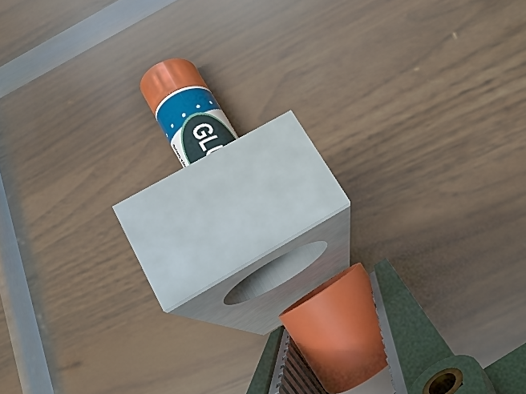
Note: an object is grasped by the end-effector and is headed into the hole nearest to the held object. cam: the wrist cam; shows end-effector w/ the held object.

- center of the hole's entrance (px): (277, 273)
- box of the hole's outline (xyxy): [223, 241, 327, 304]
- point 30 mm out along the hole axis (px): (342, 386)
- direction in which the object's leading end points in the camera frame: [-0.54, -0.84, 0.05]
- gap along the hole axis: 5.4 mm
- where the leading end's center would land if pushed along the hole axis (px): (309, 272)

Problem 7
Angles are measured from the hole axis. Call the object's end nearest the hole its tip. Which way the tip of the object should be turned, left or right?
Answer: It should be turned to the right.

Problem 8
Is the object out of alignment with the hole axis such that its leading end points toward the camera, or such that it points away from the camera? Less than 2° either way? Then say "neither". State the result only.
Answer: toward

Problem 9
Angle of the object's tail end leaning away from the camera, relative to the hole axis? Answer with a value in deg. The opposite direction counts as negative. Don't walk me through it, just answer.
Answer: 12

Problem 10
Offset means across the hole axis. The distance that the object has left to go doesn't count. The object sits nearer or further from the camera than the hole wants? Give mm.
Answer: Further, 21.1 mm.

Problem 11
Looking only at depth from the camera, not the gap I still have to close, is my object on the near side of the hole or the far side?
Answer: It's on the far side.

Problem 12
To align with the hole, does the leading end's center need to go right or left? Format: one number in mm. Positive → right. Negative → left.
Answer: -7.4
